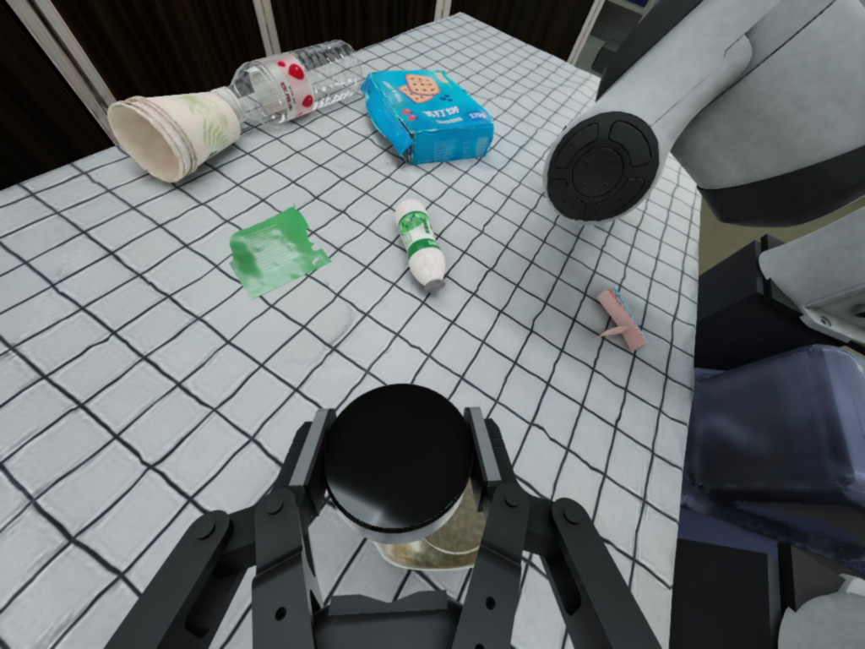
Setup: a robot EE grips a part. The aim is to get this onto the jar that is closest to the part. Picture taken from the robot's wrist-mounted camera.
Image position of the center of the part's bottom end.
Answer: x=400, y=461

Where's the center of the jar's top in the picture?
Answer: x=457, y=491

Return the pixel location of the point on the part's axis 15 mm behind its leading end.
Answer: x=399, y=446

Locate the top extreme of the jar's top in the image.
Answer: x=455, y=437

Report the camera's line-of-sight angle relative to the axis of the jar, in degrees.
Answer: 14°

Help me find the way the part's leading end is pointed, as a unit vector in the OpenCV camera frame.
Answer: [-0.05, 0.74, 0.67]

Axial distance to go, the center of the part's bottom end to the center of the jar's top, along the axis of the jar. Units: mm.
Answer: Hard to tell when looking along the axis: probably 17 to 35 mm. A side view would help.

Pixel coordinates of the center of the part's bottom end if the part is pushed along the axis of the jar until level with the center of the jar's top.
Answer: x=397, y=463

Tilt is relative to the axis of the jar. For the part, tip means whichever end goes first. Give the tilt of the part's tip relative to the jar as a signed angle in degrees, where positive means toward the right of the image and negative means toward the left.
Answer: +6°

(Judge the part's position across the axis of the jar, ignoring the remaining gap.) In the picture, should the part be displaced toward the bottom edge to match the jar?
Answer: Yes

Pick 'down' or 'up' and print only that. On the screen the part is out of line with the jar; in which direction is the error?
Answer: up

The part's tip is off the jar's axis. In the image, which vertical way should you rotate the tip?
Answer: Up
